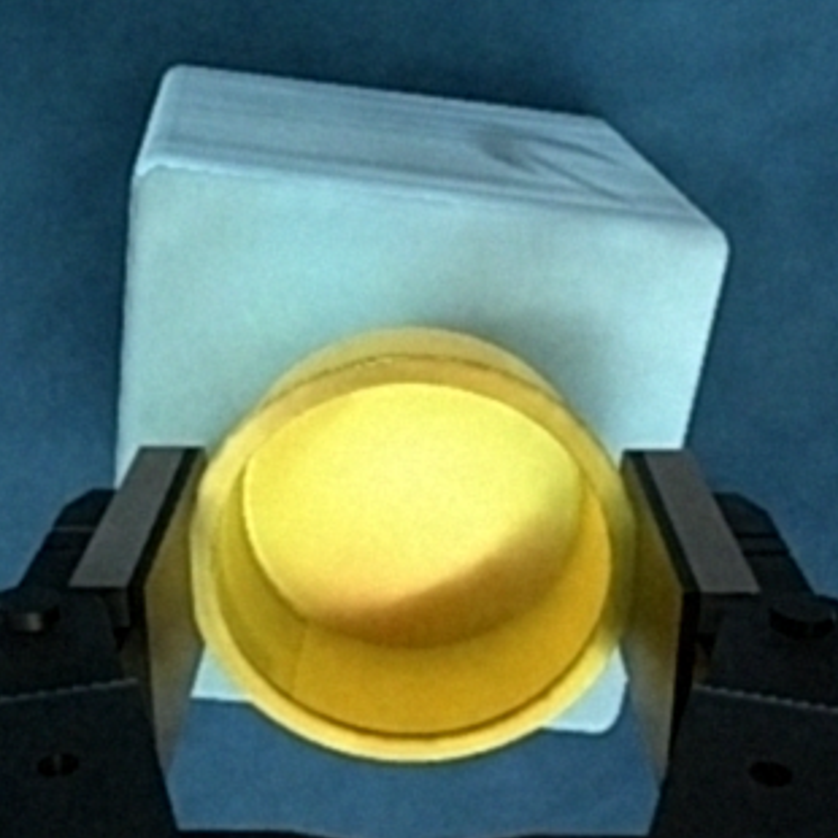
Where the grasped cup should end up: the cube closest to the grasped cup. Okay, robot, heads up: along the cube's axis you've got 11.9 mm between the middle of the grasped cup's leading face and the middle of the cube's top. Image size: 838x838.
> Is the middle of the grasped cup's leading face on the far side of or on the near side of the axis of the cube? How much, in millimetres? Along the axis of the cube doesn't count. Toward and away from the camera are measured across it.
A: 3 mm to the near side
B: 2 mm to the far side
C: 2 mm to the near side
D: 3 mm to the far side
A
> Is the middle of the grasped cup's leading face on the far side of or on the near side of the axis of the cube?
Near side
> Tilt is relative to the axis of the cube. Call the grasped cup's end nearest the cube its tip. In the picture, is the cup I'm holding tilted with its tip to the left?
No
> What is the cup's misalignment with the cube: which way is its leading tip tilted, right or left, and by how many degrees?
Right, 5 degrees
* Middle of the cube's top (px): [401, 481]
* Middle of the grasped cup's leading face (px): [411, 497]
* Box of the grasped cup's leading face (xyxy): [231, 324, 592, 652]
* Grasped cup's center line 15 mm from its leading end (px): [411, 556]
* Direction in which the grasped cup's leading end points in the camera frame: [0.03, -0.43, 0.90]
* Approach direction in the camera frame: [-0.07, -0.43, 0.90]
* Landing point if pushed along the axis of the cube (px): [401, 456]
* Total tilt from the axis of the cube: 6 degrees
